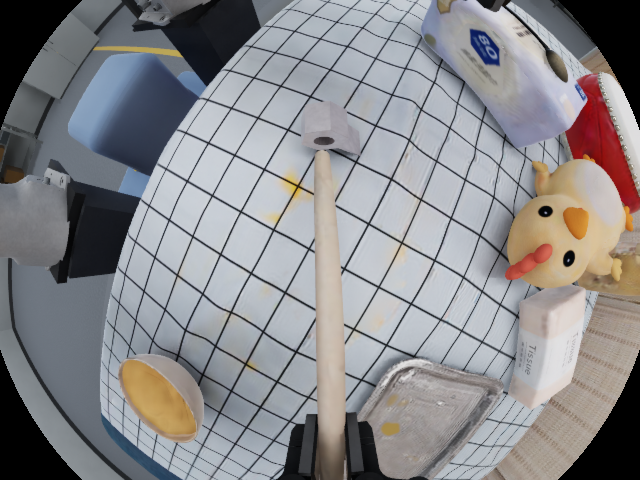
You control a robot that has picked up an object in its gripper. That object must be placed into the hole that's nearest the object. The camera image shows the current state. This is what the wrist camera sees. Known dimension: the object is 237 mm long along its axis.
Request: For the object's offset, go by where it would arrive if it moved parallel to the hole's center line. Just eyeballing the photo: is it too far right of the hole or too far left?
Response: It's too far left.

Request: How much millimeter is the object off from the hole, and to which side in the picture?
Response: 1.8 mm to the left

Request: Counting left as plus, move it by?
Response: -1.8 mm

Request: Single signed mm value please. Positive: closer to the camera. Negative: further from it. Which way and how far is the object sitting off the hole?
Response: 4.1

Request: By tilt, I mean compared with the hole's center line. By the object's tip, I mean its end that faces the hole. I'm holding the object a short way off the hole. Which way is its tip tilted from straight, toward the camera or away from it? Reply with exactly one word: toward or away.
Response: away

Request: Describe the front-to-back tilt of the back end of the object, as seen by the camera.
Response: Leaning toward the camera

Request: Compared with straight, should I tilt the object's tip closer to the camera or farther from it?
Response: Closer to the camera.
